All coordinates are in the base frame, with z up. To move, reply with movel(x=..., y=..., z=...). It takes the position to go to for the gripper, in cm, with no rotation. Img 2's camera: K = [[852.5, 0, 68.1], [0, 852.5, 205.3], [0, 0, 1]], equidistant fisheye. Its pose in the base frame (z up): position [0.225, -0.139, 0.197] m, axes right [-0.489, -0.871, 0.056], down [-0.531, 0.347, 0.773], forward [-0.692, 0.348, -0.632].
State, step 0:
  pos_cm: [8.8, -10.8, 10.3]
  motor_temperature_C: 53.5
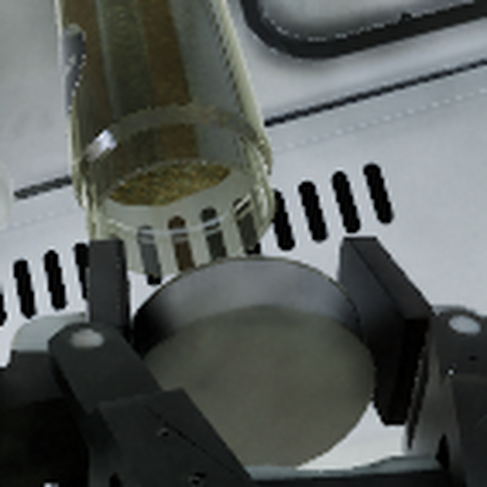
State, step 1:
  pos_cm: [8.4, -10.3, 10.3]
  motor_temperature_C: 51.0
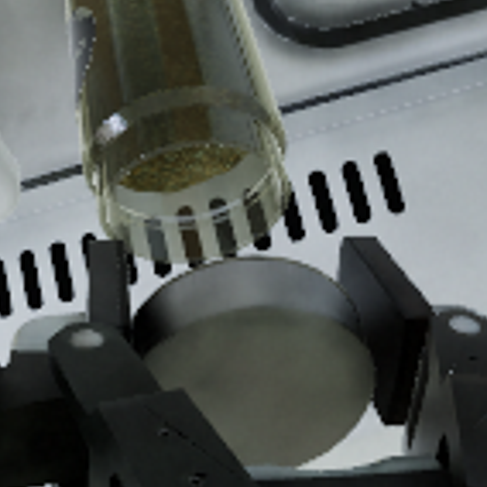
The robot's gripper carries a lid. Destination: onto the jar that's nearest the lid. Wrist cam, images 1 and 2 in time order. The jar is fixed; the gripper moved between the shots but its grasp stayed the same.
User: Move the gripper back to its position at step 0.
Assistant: movel(x=8.8, y=-10.8, z=10.3)
